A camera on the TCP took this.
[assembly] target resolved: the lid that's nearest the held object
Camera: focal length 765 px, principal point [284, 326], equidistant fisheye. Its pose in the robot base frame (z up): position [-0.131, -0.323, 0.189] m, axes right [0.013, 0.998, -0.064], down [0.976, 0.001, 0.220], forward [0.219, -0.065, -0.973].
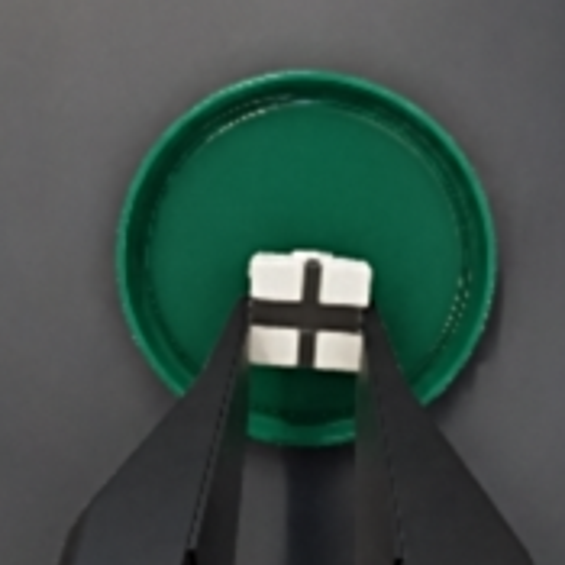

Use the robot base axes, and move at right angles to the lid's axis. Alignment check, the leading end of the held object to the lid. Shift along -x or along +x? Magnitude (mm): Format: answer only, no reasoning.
-x, 7.9 mm
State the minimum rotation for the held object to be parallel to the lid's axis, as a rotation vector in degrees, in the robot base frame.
[2, 0, 0]
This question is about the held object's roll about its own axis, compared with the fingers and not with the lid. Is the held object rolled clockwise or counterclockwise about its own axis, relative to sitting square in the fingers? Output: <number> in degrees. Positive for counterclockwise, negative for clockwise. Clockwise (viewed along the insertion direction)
-2
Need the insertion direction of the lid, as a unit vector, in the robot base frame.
[0.00, 0.00, -1.00]
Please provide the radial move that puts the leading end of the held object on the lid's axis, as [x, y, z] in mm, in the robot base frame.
[-7.9, 0.2, 0.0]
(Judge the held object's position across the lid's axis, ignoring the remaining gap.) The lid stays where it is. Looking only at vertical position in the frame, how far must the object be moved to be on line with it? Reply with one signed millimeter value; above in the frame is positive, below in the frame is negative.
+7.9 mm
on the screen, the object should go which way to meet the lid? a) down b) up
b
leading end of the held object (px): [302, 304]
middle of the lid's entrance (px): [304, 265]
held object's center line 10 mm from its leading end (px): [301, 313]
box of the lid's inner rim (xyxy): [124, 79, 487, 439]
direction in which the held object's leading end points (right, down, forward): [0.04, -0.22, 0.97]
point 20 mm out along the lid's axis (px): [300, 279]
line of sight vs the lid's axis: 8°
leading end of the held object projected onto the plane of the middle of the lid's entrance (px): [303, 298]
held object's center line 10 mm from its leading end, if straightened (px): [300, 313]
